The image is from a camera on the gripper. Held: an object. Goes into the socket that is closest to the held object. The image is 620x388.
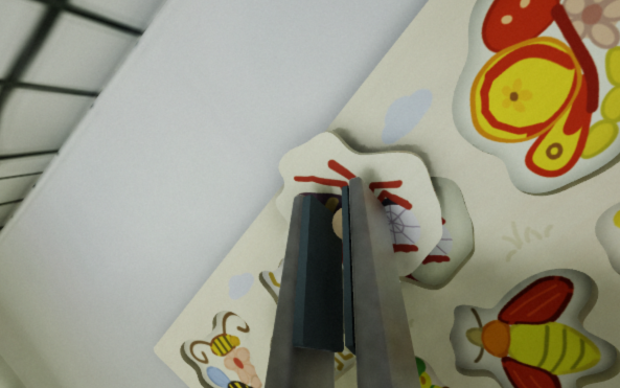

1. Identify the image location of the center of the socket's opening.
(385, 231)
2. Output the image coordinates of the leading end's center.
(349, 211)
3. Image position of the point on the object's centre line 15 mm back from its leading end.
(338, 228)
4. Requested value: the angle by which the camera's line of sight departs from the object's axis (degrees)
28 degrees
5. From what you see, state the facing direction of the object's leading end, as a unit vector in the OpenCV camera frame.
[0.35, -0.31, 0.89]
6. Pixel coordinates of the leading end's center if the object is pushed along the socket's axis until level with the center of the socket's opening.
(354, 203)
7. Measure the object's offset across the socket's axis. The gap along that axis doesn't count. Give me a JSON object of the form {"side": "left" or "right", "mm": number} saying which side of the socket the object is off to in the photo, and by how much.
{"side": "left", "mm": 16.1}
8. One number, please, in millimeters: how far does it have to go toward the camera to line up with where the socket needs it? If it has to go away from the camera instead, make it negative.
-6.3 mm
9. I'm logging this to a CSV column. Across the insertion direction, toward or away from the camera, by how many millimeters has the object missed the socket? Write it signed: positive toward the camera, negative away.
6.3
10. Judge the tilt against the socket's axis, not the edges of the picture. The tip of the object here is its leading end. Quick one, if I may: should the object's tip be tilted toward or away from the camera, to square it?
Away
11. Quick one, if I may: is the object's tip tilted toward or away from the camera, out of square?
Toward
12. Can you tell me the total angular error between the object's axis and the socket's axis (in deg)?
4 degrees
